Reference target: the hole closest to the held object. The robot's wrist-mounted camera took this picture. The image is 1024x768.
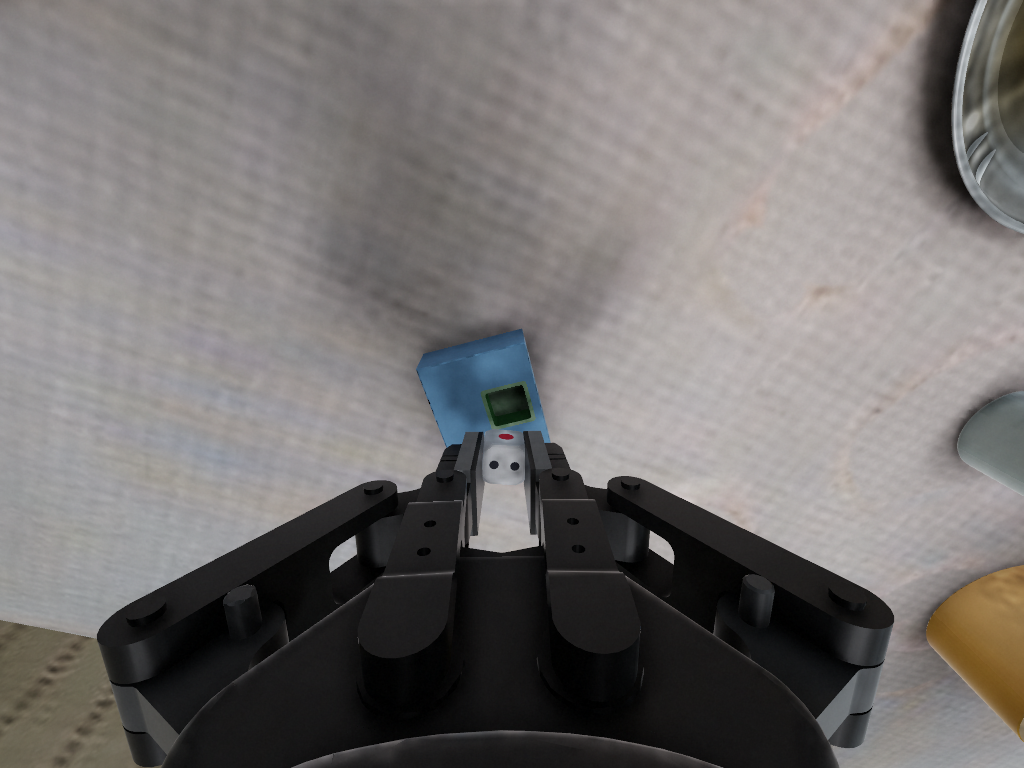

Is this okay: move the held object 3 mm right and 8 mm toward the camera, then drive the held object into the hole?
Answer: No. Swing the held object's back end 10° away from the camera, pivoting on its leading end. Turn it 20° counterclockwise, as seen from its back end. Then make that move, and slide it straight in.
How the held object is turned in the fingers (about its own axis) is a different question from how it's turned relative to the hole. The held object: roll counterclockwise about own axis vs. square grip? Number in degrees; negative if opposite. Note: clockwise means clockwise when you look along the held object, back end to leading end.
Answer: -6
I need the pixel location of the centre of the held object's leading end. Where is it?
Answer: [503, 448]
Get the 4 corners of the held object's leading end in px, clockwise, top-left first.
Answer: [485, 427], [526, 430], [521, 468], [481, 465]
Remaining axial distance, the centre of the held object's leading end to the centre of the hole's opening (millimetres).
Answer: 21 mm
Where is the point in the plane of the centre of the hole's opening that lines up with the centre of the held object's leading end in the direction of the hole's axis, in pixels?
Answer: [503, 421]
